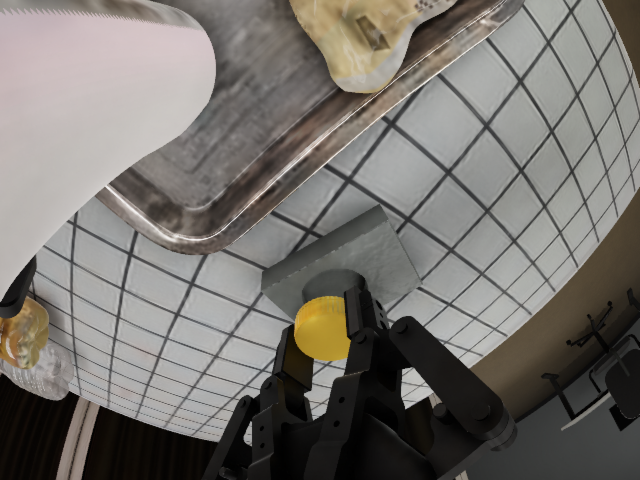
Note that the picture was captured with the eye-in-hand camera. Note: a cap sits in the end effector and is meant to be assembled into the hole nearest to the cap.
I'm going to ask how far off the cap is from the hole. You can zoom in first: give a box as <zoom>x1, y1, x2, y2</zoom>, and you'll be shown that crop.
<zoom>260, 230, 400, 370</zoom>
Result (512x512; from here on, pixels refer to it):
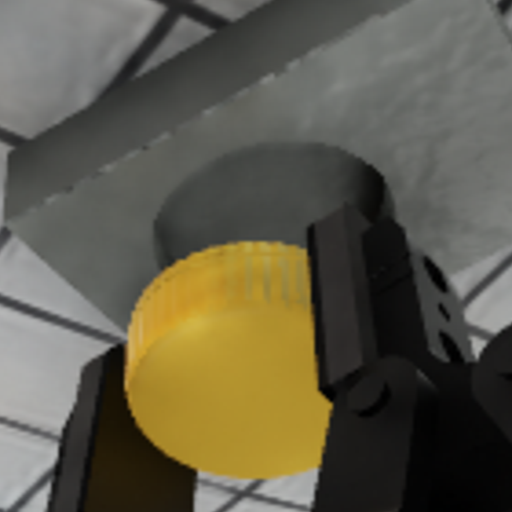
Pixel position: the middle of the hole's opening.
(275, 235)
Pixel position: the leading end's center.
(255, 340)
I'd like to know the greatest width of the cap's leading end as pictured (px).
252
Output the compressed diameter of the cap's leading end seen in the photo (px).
184
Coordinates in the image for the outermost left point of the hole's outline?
(153, 257)
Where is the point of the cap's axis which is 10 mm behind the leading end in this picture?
(255, 384)
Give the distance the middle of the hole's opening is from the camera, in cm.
18.0 cm
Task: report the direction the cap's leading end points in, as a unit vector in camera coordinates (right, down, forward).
[0.02, -0.44, 0.90]
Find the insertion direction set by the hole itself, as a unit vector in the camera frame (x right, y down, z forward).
[-0.10, -0.56, 0.82]
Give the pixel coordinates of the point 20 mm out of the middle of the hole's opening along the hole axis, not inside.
(293, 325)
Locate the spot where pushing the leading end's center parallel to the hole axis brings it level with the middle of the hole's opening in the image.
(241, 254)
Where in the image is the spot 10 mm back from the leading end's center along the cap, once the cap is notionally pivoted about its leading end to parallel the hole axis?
(263, 390)
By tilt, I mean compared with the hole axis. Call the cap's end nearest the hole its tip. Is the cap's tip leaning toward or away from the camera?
It's leaning away from the camera.
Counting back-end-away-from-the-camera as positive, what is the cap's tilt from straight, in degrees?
-9.3 degrees
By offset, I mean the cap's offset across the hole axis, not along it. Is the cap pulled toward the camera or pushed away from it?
pushed
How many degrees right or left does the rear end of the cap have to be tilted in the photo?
5.5° right.
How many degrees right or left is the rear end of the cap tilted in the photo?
5.5° left.
